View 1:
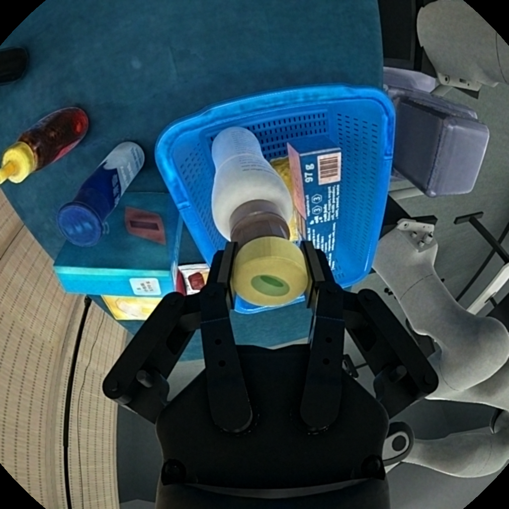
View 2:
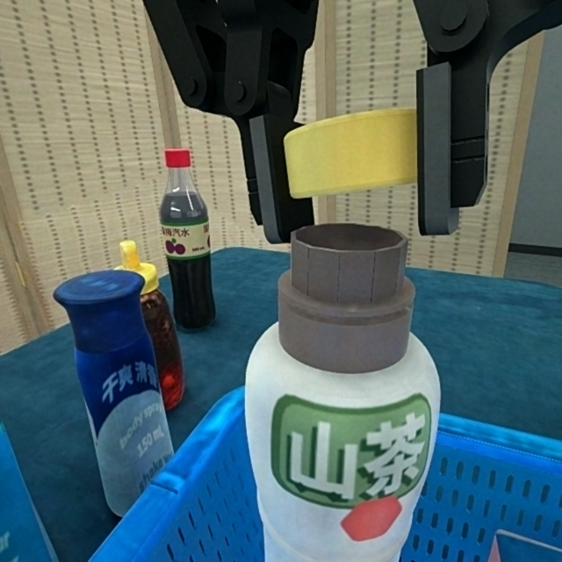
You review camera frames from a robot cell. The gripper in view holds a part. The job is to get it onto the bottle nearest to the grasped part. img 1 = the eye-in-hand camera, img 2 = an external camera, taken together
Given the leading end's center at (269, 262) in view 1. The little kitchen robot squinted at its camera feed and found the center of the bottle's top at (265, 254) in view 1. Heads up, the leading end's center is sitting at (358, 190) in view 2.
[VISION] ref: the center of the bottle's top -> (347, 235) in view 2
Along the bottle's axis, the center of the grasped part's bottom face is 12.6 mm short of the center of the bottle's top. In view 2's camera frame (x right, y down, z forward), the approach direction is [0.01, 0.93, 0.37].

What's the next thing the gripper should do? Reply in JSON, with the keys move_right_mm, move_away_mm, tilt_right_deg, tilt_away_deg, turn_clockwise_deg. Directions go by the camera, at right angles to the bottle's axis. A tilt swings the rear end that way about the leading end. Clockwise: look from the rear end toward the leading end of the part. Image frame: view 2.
{"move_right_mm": -2.2, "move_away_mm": -5.3, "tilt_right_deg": 8, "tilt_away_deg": -7, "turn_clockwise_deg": 0}
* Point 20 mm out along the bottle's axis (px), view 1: (271, 278)
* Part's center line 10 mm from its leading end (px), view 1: (270, 275)
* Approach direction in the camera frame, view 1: [-0.16, -0.70, 0.70]
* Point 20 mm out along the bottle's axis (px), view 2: (351, 165)
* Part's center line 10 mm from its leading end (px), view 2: (355, 154)
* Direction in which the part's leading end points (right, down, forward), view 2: [0.13, 0.96, 0.23]
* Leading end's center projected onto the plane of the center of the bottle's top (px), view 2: (355, 231)
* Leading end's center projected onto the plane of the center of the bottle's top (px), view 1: (265, 248)
